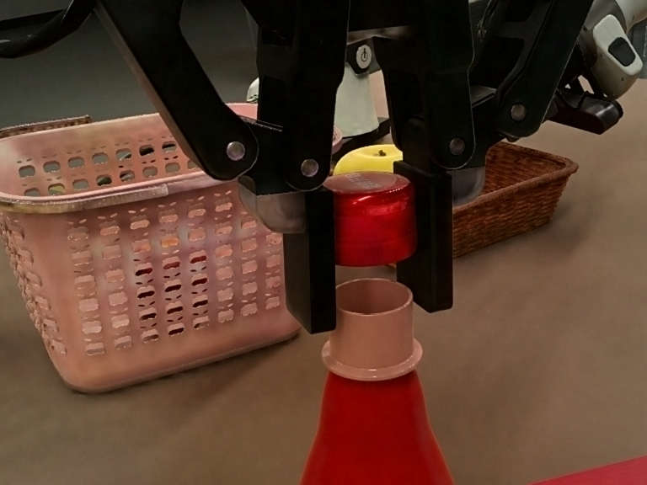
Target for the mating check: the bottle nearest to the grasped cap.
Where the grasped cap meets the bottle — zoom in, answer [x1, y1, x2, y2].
[270, 140, 500, 370]
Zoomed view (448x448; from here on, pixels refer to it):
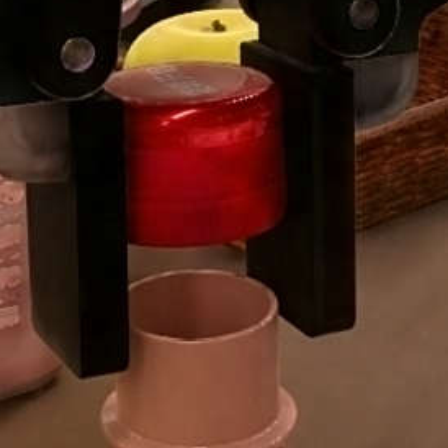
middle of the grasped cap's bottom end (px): (186, 214)
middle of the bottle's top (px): (195, 303)
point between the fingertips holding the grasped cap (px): (190, 322)
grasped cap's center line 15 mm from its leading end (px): (181, 110)
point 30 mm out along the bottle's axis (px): (190, 102)
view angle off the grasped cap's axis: 71°
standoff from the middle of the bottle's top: 12.8 mm
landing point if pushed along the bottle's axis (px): (188, 297)
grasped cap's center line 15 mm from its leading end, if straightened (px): (183, 112)
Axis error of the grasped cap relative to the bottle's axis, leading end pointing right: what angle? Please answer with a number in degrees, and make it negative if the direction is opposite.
2
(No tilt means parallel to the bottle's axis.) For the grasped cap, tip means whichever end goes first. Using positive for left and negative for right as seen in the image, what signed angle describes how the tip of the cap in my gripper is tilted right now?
-2°
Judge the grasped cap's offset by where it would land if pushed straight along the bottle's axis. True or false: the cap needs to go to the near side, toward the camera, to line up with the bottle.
True
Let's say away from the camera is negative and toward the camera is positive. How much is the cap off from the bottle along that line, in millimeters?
-2.1 mm
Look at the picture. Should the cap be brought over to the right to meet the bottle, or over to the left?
right
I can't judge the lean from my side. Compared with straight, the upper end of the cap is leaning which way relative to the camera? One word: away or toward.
away
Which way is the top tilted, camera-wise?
Away from the camera.
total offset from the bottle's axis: 2.2 mm
